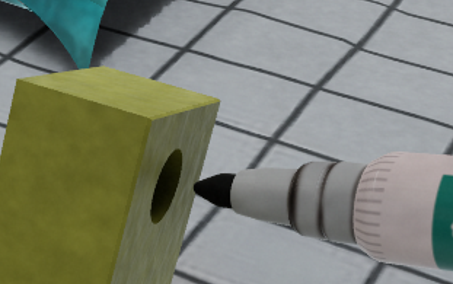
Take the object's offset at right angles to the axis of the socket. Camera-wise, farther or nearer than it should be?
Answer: Farther
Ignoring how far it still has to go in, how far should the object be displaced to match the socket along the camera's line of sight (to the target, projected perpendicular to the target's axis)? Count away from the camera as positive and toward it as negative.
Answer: -2 mm
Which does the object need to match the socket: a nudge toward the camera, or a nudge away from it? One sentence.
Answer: It needs a nudge toward the camera.
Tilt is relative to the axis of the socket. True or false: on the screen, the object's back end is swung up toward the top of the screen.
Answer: True
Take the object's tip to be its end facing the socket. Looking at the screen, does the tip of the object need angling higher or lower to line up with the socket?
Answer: Higher
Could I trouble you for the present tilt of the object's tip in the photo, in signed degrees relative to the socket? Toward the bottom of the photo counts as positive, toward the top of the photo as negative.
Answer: +10.2°
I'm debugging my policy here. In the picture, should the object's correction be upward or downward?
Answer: Downward
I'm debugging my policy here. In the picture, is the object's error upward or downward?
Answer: Upward
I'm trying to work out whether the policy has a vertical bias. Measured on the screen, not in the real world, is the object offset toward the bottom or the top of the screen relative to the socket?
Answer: Top
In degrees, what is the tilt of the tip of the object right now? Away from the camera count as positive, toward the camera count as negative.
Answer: +14.4°
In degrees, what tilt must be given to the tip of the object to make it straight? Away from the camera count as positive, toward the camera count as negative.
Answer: -14.4°
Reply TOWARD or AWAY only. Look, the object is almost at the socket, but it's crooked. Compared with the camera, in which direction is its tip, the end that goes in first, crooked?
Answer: AWAY
